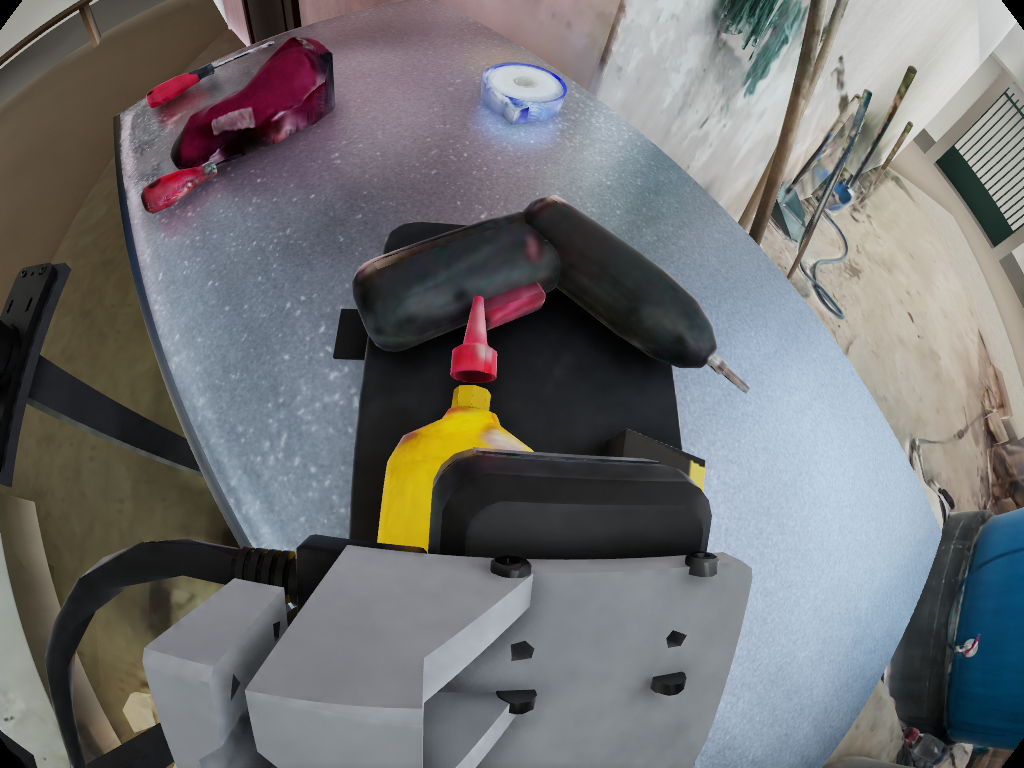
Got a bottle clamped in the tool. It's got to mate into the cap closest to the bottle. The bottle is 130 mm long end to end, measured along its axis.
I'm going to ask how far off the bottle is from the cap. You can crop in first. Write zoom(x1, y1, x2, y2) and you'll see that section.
zoom(400, 340, 520, 460)
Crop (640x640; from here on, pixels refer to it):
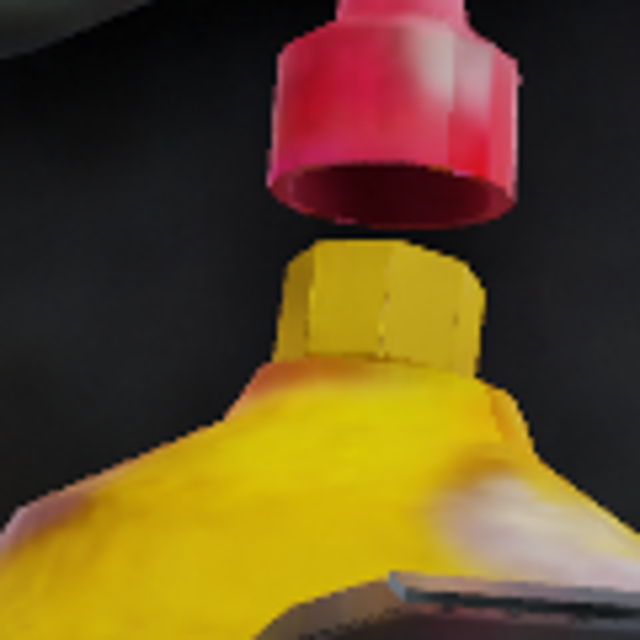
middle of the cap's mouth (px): (390, 193)
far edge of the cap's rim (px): (388, 222)
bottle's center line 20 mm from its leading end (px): (355, 524)
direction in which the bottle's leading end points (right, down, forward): [0.08, -0.91, 0.40]
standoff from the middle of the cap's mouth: 8.5 mm
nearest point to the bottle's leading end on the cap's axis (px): (382, 295)
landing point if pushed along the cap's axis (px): (394, 173)

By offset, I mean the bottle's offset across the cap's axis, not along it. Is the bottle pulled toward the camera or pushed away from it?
pulled

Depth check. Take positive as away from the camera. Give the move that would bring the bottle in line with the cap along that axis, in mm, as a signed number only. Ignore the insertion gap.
+5.6

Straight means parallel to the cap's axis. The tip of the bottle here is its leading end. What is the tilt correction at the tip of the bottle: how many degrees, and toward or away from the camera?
7° toward the camera

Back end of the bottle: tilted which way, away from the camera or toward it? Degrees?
Toward the camera, 7°
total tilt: 8 deg
